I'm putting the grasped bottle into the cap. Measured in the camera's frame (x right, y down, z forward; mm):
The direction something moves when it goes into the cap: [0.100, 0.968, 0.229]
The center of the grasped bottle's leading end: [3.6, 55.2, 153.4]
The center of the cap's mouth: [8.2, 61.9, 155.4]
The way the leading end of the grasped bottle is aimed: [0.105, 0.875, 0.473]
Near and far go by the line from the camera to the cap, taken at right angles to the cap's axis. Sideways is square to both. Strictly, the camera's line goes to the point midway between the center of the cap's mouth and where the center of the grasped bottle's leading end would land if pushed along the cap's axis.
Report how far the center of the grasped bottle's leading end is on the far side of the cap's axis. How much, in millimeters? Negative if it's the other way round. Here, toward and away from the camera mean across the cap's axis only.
-0.3

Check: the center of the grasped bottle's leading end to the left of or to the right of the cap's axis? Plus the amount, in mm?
left, 3.9 mm

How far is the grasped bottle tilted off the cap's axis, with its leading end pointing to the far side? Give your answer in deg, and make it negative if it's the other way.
15
